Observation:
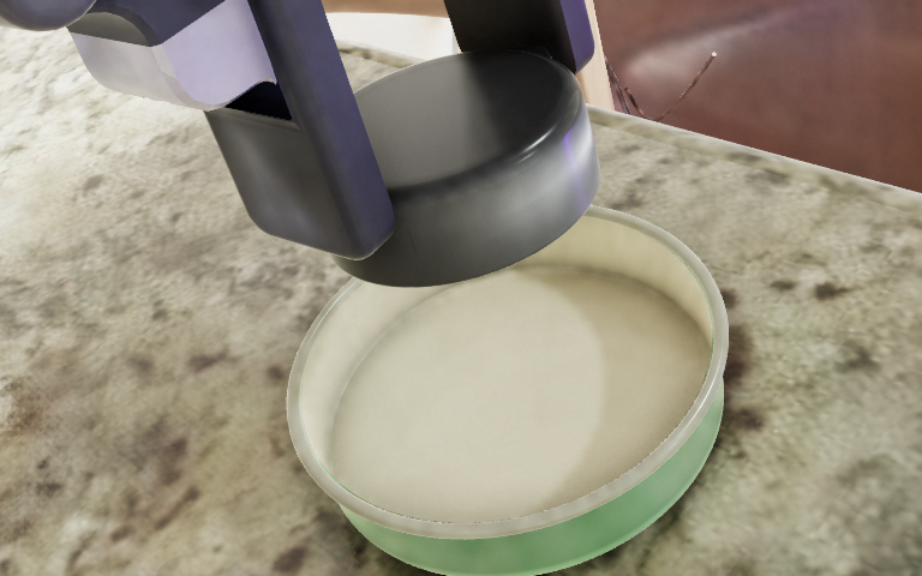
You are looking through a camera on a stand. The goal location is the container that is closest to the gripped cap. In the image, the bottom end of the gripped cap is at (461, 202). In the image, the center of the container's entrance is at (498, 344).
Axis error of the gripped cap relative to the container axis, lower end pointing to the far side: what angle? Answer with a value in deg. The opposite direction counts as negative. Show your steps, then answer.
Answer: If it were straight, the gripped cap would be seen about 54° from end-on
It's seen about 60° from end-on
Its back end leans 60 - 54 = 6° to the far side, so its lower end points to the near side
=> -6
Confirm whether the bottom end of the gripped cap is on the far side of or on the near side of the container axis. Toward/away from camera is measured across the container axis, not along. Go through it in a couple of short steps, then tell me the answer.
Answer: Lower end at (461, 202), container at (498, 344)
Gap along the axis ≈ 34.3 mm
Pushed straight in, it lands at (514, 366)
Its miss has a component of 25.8 px to the near side
Scale that way ≈ 4.27 px/mm
Offset = 25.8 / 4.27 = 6.0 mm
=> Near side
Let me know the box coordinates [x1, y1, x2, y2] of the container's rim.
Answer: [295, 208, 714, 521]
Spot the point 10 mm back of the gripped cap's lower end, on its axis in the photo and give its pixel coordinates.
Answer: (442, 141)
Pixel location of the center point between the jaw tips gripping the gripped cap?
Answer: (431, 151)
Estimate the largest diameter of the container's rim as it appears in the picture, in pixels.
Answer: 427 px
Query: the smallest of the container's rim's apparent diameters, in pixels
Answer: 296 px
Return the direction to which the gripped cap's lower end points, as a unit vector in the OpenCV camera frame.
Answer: [0.26, 0.78, 0.56]
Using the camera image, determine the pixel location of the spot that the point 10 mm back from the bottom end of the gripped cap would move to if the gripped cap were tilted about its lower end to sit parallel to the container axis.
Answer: (442, 145)
